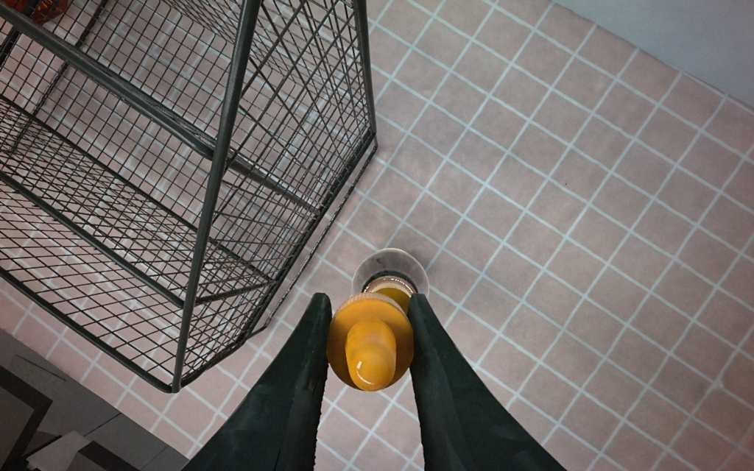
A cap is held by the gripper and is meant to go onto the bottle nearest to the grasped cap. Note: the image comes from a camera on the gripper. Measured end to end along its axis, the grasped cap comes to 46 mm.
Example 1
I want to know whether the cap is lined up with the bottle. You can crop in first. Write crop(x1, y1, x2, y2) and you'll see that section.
crop(300, 250, 490, 440)
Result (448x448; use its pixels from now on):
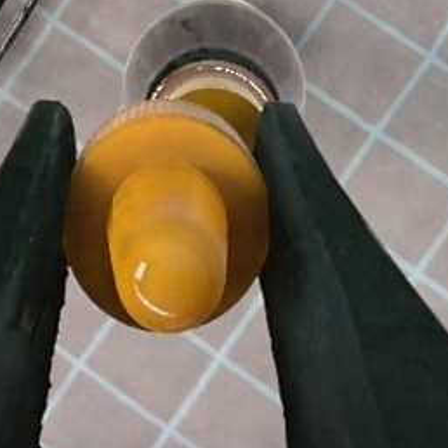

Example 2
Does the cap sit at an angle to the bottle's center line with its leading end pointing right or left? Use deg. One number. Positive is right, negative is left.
-4

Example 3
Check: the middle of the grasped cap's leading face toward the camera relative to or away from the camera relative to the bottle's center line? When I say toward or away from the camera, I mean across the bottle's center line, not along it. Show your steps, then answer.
Leading end at (164, 193), bottle at (211, 151)
Gap along the axis ≈ 20.4 mm
Pushed straight on, it lands at (173, 160)
Its miss has a component of 14.8 px away from the camera
Scale that way ≈ 4.99 px/mm
Offset = 14.8 / 4.99 = 3.0 mm
Answer: Away

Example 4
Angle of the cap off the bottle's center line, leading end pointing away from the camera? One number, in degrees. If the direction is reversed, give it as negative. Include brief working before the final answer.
If it were straight, the cap would be seen about 19° from end-on
It's seen about 11° from end-on
Its rear end leans 19 - 11 = 8° toward the camera, so its leading end points away from the camera
Answer: 8

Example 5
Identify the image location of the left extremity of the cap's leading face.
(72, 179)

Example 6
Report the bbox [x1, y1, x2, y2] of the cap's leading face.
[71, 98, 257, 292]

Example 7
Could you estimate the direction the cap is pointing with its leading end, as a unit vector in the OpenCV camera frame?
[-0.04, 0.14, 0.99]
